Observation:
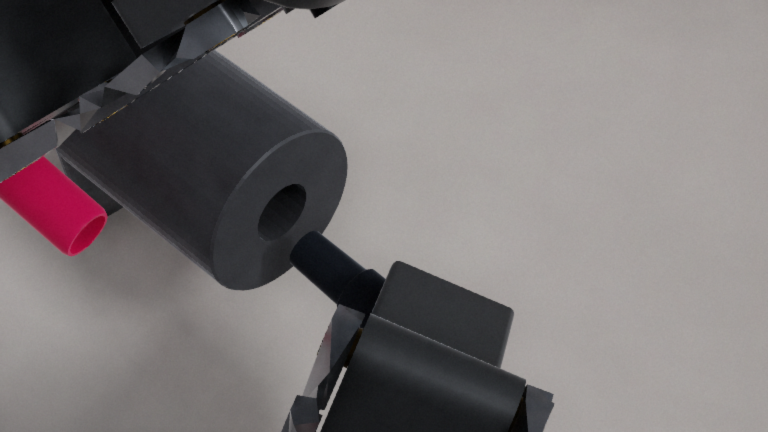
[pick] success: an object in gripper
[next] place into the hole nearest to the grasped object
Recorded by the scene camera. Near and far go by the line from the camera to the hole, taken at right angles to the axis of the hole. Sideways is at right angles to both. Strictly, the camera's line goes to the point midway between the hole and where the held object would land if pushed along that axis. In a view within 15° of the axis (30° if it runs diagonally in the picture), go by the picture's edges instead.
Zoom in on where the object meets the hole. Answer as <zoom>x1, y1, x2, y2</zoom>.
<zoom>190, 140, 410, 360</zoom>
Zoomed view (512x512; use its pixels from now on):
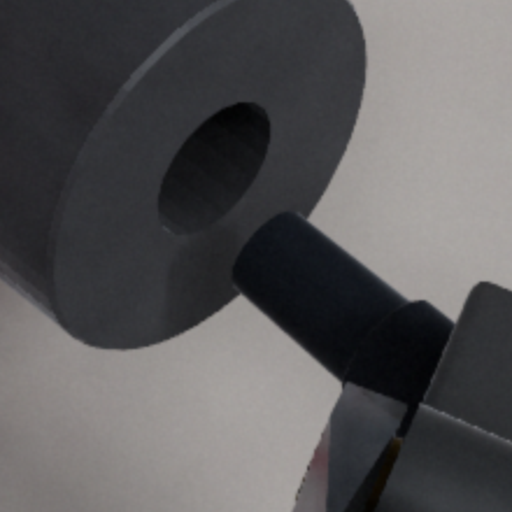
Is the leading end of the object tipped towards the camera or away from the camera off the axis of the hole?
Towards
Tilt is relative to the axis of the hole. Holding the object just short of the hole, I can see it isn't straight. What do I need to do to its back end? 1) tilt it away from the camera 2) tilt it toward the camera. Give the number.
2
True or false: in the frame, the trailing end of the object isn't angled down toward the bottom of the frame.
False
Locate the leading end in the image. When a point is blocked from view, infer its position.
(266, 250)
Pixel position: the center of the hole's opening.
(214, 168)
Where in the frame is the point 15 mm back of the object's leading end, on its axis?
(397, 360)
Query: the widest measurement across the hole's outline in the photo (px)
155 px
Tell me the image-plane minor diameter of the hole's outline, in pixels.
78 px
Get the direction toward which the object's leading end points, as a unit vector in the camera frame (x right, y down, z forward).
[-0.71, -0.57, 0.41]
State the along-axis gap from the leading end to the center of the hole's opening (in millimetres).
8.1 mm
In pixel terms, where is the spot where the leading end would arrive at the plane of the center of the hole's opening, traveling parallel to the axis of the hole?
(197, 198)
